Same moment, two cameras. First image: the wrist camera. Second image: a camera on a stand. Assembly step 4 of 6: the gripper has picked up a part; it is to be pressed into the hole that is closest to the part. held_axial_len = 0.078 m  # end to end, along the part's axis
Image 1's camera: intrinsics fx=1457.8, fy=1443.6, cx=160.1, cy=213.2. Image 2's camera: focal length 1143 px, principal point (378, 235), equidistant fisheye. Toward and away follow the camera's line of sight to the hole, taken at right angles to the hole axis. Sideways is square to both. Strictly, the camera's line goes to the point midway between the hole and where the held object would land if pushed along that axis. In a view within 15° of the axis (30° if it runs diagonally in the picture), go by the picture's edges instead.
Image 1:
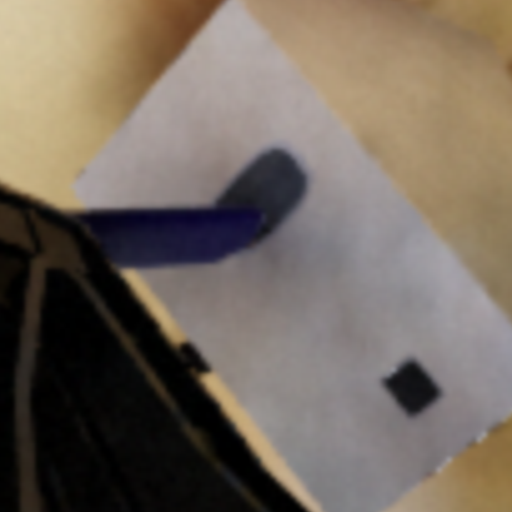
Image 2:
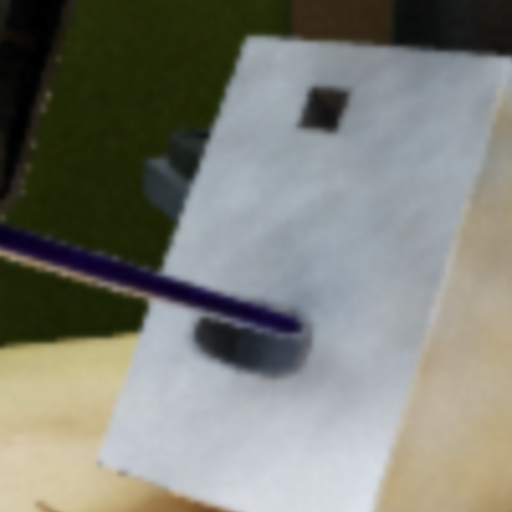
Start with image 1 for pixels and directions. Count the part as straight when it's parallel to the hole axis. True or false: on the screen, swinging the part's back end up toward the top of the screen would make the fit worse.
True
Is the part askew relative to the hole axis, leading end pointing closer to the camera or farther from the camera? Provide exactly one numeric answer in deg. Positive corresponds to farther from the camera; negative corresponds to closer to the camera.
5.9
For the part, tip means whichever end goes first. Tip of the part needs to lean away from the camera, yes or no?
No
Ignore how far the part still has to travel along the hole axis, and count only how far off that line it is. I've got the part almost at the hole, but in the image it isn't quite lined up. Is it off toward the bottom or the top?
bottom
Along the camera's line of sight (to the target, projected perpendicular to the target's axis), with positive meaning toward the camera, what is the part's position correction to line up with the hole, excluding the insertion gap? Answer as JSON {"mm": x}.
{"mm": 4}
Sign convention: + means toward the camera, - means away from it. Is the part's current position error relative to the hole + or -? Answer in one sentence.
The error is -.
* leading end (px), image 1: (246, 233)
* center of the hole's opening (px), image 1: (258, 200)
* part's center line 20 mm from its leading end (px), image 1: (164, 239)
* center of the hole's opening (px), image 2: (247, 334)
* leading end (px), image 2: (282, 325)
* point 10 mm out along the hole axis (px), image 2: (205, 311)
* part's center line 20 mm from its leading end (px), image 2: (169, 291)
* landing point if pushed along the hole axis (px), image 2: (283, 325)
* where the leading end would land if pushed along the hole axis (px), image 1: (247, 233)
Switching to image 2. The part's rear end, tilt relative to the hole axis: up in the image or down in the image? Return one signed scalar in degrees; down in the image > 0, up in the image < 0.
9.0
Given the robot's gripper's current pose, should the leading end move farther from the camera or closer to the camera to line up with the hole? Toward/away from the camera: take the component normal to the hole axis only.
farther
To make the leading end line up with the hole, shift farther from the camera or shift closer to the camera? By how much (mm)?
4 mm farther
